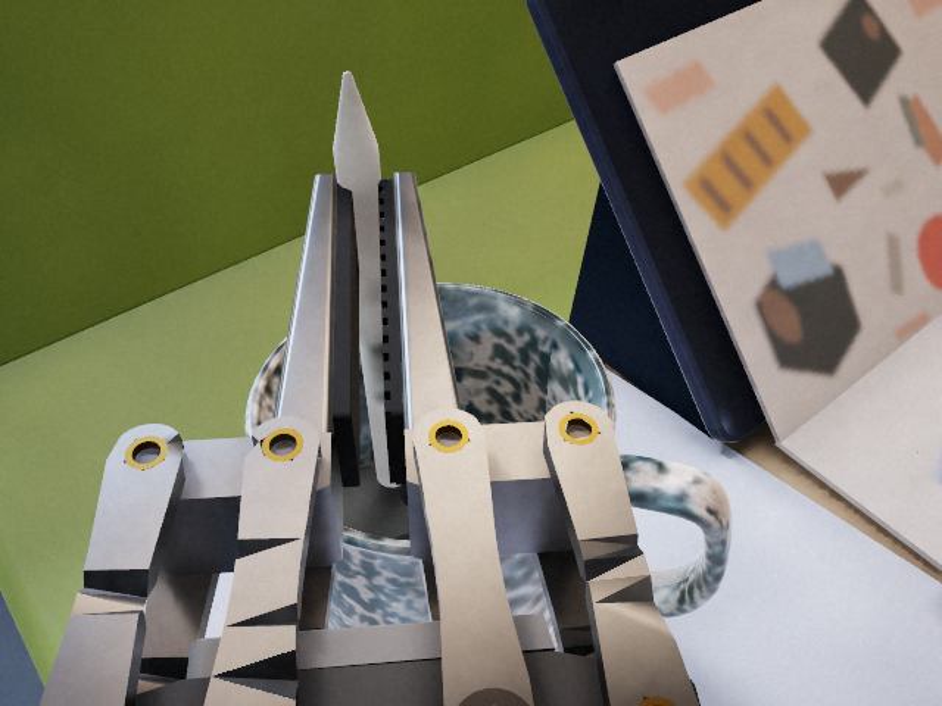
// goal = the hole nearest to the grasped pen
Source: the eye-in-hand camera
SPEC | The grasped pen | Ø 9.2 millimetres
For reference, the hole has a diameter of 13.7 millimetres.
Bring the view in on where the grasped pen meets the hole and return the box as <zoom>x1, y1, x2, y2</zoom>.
<zoom>320, 430, 500, 610</zoom>
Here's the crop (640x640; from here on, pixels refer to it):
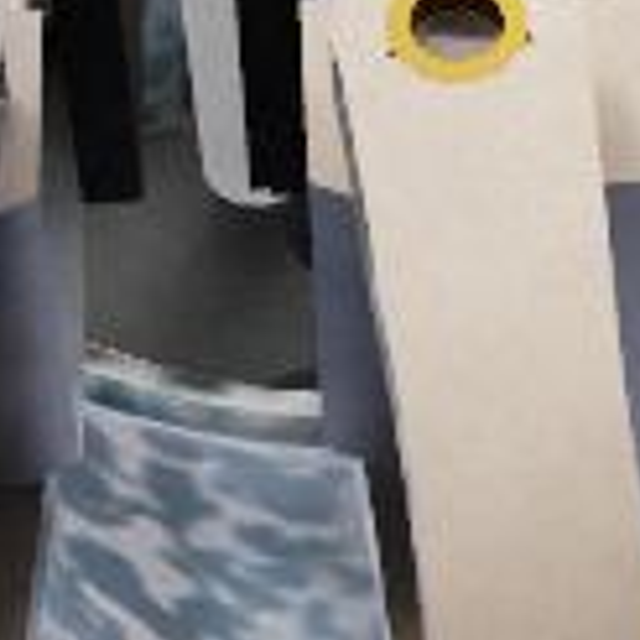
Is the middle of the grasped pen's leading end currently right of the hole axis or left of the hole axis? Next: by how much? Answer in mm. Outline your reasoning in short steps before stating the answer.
Bottom at [260, 173], hole at [364, 219]
Gap along the axis ≈ 2.0 mm
Pushed straight in, it lands at [261, 188]
Its miss has a component of 99.9 px left
Scale that way ≈ 12.09 px/mm
Offset = 99.9 / 12.09 = 8.3 mm
Final answer: Left, 8.3 mm
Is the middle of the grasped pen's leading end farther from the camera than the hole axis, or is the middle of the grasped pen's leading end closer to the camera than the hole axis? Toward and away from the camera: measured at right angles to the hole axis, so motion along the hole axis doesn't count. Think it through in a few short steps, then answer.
Bottom at [260, 173], hole at [364, 219]
Gap along the axis ≈ 2.0 mm
Pushed straight in, it lands at [261, 188]
Its miss has a component of 41.5 px farther from the camera
Scale that way ≈ 9.49 px/mm
Offset = 41.5 / 9.49 = 4.4 mm
Final answer: Farther
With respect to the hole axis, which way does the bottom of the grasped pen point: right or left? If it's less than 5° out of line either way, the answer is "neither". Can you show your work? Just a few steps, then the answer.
Bottom at [260, 173]
10 mm back along its center line: [251, 101]
If it were straight, that would be at [251, 94]
The difference has a component of 0.2 px right
At about 12.45 px/mm, that's 0.2 / 12.45 = 0.0 mm
Its upper end leans asin(0.0 / 10) = 0° that way
Final answer: neither
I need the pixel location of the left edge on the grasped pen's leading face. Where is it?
[209, 178]
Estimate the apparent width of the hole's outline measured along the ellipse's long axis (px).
164 px
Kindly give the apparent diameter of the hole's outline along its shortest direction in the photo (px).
130 px
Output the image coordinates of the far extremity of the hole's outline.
[357, 154]
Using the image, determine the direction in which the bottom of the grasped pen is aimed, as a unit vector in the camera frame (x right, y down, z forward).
[0.00, 0.69, 0.73]
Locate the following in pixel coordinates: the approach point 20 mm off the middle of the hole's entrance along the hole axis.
[352, 59]
